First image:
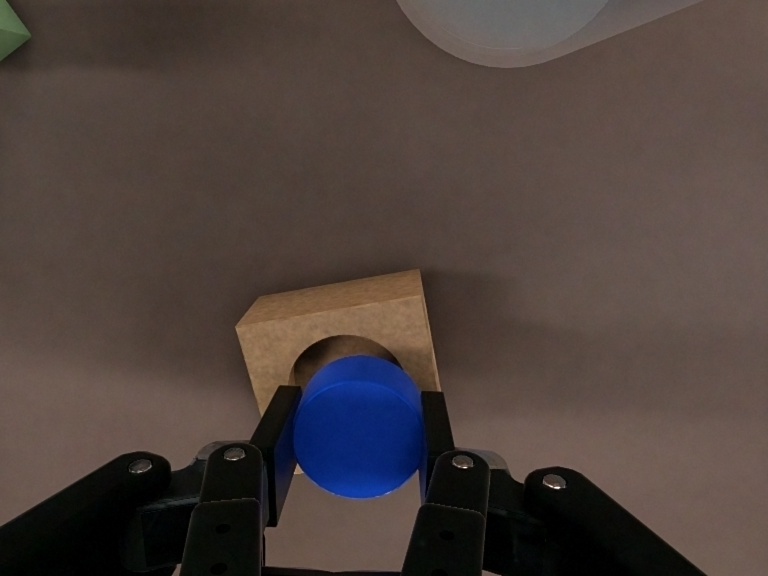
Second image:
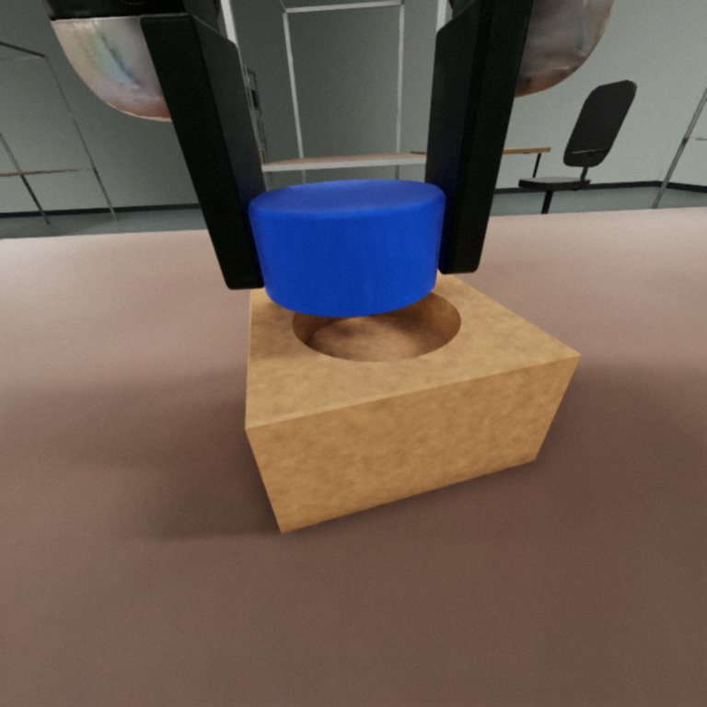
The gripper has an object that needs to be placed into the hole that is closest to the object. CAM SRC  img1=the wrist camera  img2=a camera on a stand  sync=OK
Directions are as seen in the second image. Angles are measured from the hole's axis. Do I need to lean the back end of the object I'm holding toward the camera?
No.
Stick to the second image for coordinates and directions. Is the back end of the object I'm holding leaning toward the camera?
Yes.
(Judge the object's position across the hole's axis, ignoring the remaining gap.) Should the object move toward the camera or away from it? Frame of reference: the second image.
toward
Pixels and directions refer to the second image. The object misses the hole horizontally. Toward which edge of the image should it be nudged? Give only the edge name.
right
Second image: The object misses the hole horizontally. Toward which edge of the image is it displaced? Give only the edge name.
left
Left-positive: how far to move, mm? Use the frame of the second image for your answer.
-5.4 mm
